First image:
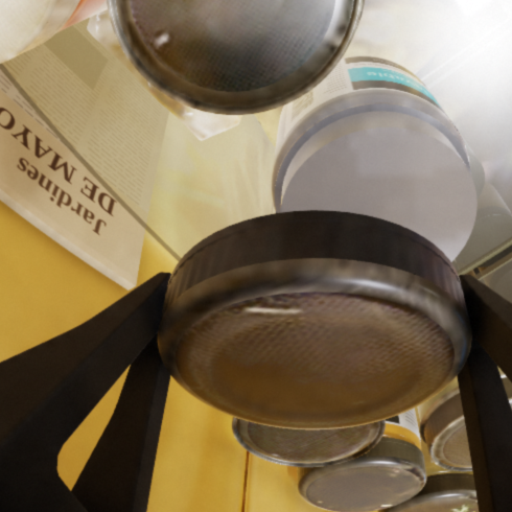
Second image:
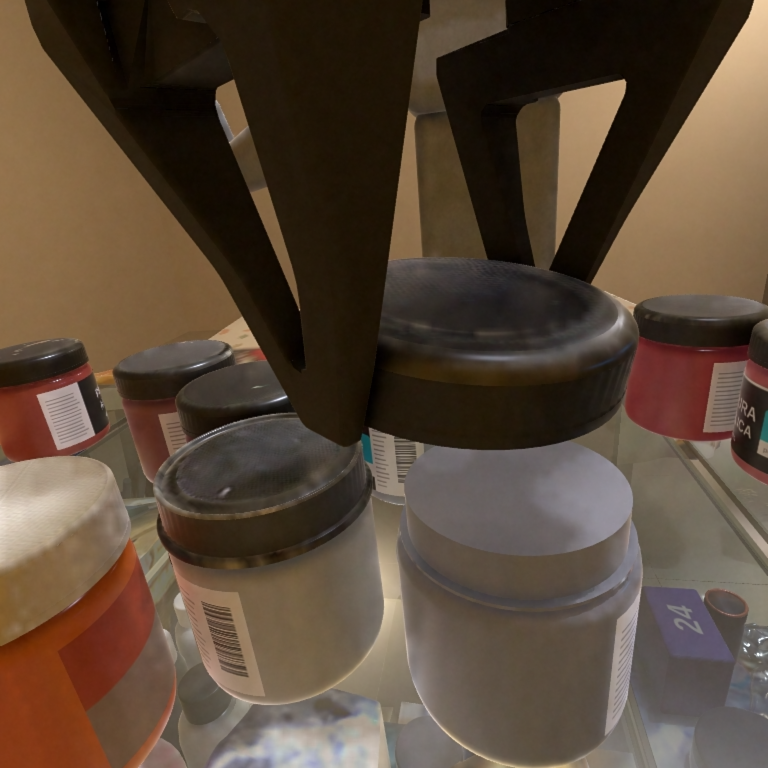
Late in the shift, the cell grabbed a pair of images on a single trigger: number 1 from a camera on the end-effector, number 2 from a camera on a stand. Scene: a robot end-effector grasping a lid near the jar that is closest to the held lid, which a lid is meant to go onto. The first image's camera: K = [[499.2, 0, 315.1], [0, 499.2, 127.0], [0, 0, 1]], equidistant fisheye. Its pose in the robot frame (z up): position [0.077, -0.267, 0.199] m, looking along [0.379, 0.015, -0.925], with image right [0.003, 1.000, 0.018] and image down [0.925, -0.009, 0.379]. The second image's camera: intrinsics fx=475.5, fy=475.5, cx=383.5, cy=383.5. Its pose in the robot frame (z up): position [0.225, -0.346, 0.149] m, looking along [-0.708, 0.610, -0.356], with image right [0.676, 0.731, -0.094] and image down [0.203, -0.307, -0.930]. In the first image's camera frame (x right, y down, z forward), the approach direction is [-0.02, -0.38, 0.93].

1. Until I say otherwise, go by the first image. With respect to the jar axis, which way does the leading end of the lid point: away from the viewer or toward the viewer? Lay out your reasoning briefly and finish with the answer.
If it were straight, the lid would be seen about 44° from end-on
It's seen about 54° from end-on
Its tail end leans 54 - 44 = 10° away from the viewer, so its leading end points toward the viewer
Final answer: Toward

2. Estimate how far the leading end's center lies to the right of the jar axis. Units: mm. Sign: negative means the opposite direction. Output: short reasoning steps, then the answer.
Leading end at [314, 318], jar at [380, 220]
Gap along the axis ≈ 42.2 mm
Pushed straight on, it lands at [312, 220]
Its miss has a component of 68.1 px to the left
Scale that way ≈ 3.32 px/mm
Offset = 68.1 / 3.32 = 20.5 mm
Final answer: -20.5

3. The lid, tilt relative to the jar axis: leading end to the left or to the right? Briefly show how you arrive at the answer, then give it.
Leading end at [314, 318]
10 mm back along its center line: [314, 355]
If it were straight, that would be at [315, 350]
The difference has a component of 1.5 px to the left
At about 4.61 px/mm, that's 1.5 / 4.61 = 0.3 mm
Its tail end leans asin(0.3 / 10) = 2° that way, so its leading end points to the right
Final answer: Right

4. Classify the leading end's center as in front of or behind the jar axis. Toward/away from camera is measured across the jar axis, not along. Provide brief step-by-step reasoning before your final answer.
The first image: leading end at [314, 318], jar at [380, 220]
The second image: leading end at [458, 358], jar at [511, 480]
Let g be the gap along the axis, d the offset away from the first image's camera, and s the offset to the right in the first image
s ≈ -20.5 mm
In the first image it looks 19.0 mm out along the axis: 0.56 g + 0.82 d + 0.1 s = 19.0
In the second image it looks 26.2 mm out along the axis: 0.84 g - 0.23 d + 0.49 s = 26.2
Solving: g = 42.3 mm, d = -3.2 mm
Final answer: In front

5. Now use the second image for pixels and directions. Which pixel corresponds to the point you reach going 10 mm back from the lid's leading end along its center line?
[463, 316]

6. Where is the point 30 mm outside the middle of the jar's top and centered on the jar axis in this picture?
[511, 381]

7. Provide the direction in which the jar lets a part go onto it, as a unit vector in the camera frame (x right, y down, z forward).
[0.09, 0.93, 0.36]

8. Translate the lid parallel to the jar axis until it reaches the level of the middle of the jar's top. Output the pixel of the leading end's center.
[464, 514]

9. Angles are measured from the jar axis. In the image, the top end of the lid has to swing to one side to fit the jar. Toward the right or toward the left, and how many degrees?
Toward the left, 8°

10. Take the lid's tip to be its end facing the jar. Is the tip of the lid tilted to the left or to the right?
The tip is tilted to the left.

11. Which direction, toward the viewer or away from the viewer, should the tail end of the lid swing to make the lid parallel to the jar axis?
Away

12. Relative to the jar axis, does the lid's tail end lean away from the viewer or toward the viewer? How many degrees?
6° toward
